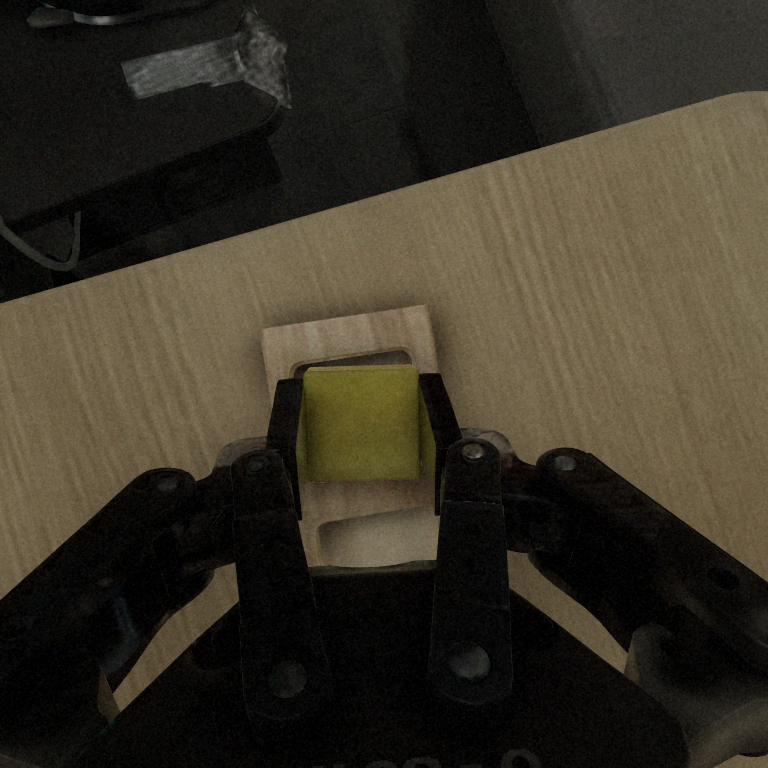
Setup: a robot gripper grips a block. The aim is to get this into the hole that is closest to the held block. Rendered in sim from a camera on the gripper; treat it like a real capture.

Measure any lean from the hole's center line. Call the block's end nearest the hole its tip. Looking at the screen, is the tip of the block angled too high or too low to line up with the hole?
Too high

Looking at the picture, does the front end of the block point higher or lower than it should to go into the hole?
higher

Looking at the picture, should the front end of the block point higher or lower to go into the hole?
lower

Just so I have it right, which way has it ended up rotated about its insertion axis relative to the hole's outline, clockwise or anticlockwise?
Clockwise

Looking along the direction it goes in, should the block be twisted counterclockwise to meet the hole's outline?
Yes.

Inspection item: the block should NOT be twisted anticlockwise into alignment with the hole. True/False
False
